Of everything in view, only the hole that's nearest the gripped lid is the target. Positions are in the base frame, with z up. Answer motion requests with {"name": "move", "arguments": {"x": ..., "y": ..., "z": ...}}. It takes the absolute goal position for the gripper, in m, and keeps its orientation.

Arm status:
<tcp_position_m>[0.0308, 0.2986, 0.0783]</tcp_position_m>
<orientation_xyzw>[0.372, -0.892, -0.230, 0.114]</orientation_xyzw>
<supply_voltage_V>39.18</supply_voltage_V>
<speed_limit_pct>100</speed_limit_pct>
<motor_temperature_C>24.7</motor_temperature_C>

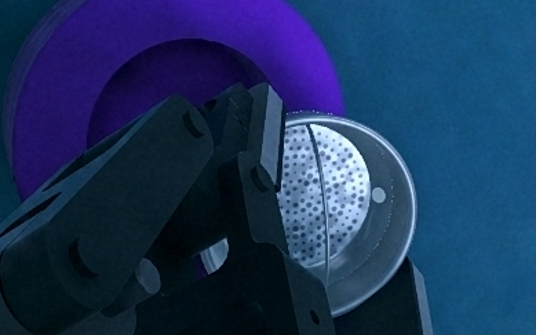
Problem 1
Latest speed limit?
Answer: 100%

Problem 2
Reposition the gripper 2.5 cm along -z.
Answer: {"name": "move", "arguments": {"x": 0.0308, "y": 0.2986, "z": 0.0533}}
